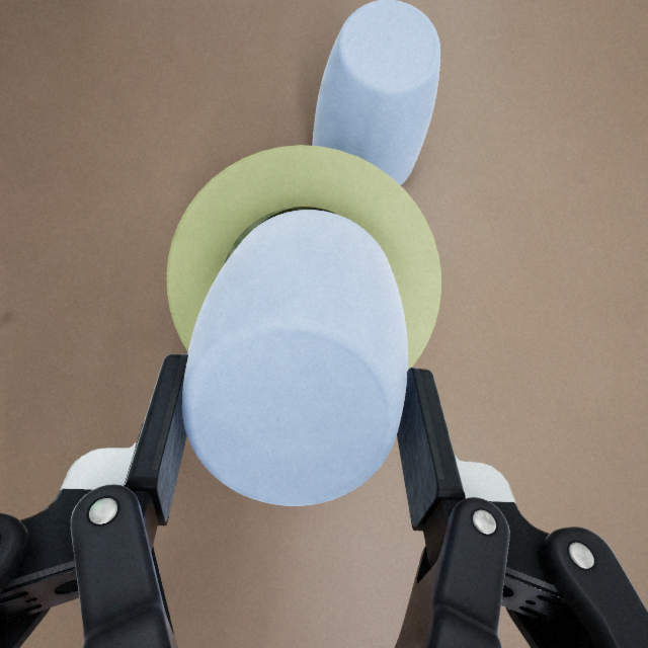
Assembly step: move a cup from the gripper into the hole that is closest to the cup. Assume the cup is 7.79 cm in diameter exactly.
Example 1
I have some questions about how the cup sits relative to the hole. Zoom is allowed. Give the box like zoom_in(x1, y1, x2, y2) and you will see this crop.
zoom_in(70, 120, 430, 480)
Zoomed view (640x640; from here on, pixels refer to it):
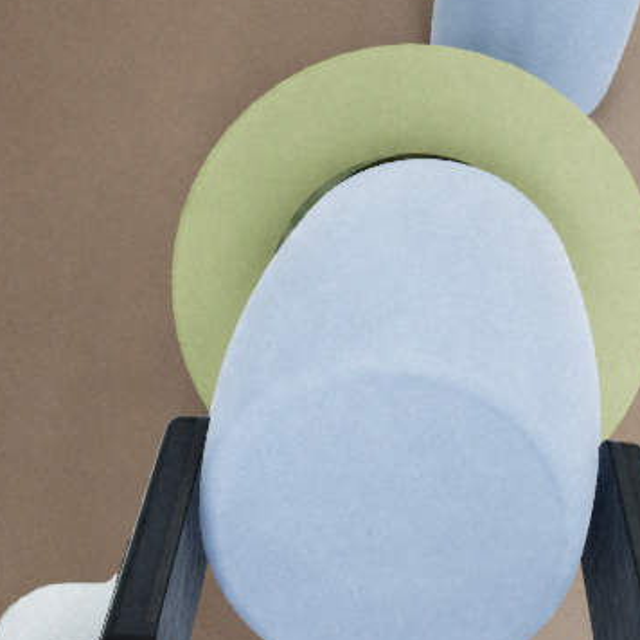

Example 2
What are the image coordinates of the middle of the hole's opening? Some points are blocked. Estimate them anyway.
(414, 305)

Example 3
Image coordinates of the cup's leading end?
(425, 312)

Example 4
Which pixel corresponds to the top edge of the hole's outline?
(412, 153)

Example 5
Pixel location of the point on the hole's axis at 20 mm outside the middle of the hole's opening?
(409, 320)

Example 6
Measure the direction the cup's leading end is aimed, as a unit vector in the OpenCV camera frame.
[0.02, -0.35, 0.94]

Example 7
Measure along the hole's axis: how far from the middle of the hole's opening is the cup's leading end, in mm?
Hard to tell when looking along the axis: roughly 0 to 15 mm. A side view would settle it.

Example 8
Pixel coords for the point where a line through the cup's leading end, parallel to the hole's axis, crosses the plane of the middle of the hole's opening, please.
(427, 307)

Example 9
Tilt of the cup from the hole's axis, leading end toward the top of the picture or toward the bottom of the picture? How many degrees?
6° up
